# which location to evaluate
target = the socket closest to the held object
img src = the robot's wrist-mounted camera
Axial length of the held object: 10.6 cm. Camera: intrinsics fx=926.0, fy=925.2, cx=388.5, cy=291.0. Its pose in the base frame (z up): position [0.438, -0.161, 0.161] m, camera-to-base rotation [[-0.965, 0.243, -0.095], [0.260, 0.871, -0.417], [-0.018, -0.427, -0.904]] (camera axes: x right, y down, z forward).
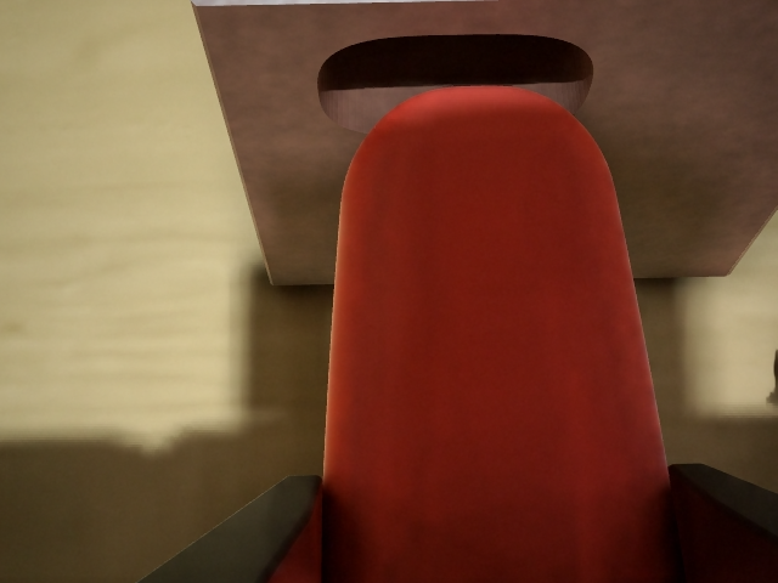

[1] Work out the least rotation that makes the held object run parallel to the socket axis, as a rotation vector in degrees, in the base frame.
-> [7, -2, 0]
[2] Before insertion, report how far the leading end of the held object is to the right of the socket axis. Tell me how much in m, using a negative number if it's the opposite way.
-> 0.0020
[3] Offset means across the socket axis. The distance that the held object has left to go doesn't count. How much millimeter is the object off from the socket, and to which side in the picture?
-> 2.0 mm to the right
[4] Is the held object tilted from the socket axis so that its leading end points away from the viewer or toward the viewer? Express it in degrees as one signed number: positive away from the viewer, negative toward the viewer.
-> -8
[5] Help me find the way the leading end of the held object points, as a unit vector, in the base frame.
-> [-0.23, -0.96, 0.13]
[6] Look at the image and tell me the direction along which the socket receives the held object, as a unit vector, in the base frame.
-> [-0.24, -0.97, 0.00]
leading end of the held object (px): (470, 104)
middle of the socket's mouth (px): (454, 89)
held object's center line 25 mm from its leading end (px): (480, 282)
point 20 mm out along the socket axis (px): (462, 218)
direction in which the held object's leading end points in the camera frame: [-0.03, -0.95, 0.31]
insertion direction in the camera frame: [-0.02, -0.90, 0.43]
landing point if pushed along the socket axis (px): (468, 86)
